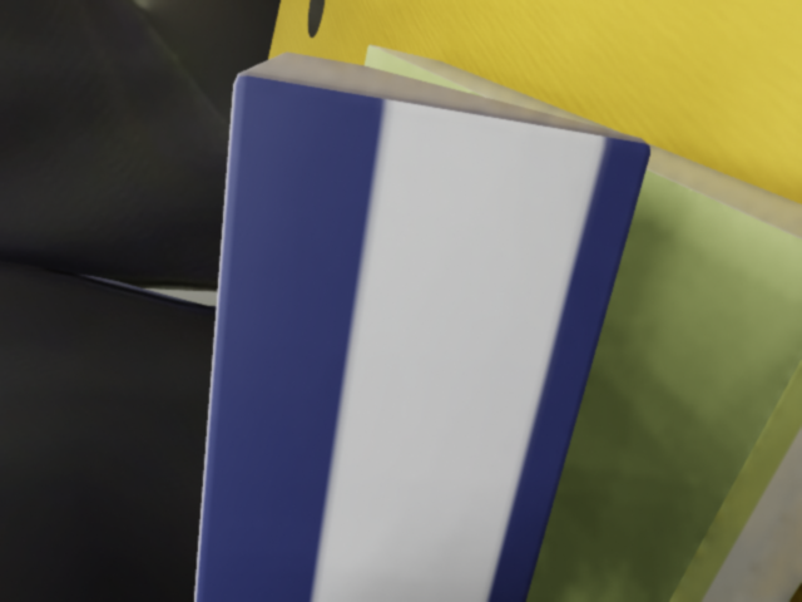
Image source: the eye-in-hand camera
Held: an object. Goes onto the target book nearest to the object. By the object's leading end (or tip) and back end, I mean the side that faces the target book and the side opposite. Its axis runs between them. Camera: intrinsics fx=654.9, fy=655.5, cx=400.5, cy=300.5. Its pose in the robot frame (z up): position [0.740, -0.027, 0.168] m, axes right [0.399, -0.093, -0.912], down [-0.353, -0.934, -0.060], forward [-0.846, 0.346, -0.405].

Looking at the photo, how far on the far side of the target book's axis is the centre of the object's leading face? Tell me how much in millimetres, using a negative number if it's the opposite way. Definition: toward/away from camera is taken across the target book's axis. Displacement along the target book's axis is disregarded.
-31.7
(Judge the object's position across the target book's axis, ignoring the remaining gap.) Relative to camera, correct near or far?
Far
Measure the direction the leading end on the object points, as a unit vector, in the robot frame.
[0.19, -0.12, -0.98]
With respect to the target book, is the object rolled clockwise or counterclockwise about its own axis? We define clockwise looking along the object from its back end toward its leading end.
counterclockwise
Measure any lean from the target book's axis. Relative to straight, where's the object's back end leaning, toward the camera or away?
It's leaning away from the camera.
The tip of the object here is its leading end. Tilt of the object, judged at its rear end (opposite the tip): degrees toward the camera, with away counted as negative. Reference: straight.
-12°
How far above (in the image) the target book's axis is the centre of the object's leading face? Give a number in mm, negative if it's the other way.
-13.7
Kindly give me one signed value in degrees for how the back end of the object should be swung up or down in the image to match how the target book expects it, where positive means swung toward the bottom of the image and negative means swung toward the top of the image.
+3°
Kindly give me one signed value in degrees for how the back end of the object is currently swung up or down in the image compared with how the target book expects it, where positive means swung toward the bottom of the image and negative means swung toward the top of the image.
-3°
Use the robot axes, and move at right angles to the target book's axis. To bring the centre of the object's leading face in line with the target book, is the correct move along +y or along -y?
+y
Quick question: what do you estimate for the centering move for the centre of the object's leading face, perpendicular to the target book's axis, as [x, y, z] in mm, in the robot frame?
[-25.2, 23.7, 0.0]
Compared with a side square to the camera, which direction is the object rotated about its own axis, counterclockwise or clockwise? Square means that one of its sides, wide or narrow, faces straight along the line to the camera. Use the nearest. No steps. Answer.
clockwise
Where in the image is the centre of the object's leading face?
(371, 346)
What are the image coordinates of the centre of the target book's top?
(427, 308)
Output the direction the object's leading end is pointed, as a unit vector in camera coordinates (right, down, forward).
[0.98, 0.10, 0.20]
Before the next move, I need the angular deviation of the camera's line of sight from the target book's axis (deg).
64
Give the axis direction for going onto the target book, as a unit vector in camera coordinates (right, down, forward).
[0.91, 0.06, 0.41]
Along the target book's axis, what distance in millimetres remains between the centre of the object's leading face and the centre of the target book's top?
34.1 mm
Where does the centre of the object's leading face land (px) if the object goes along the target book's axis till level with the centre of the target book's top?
(469, 349)
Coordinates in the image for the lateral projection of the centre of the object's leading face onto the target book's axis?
(340, 302)
